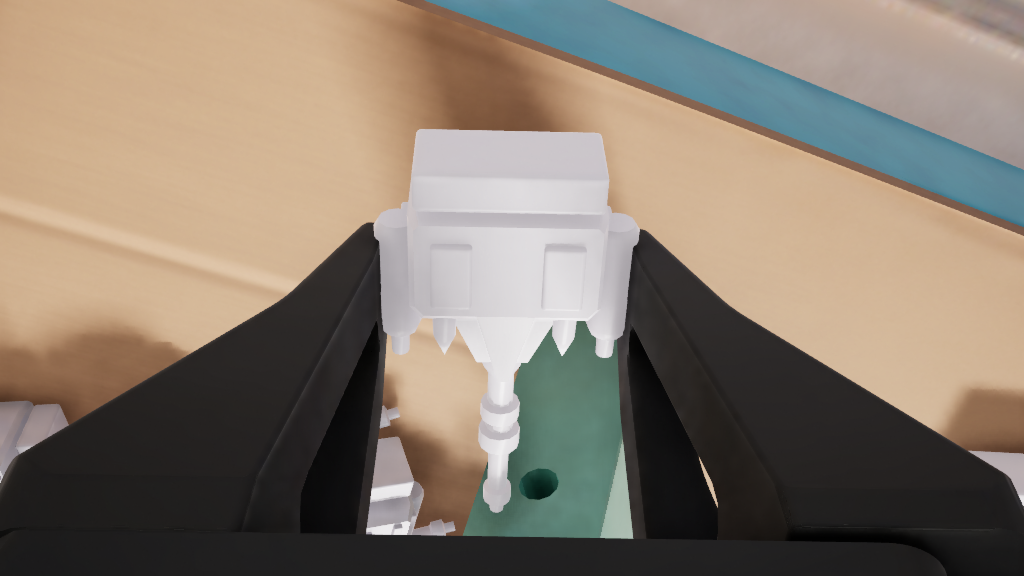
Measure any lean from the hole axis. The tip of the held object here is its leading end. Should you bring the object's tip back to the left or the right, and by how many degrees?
The right, 13.8°

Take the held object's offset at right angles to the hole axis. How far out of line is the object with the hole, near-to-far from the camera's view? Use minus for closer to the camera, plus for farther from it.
-5.0 mm

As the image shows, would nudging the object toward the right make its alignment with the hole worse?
No

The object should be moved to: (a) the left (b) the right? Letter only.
b

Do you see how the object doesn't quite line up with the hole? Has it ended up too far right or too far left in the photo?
It's ended up too far left.
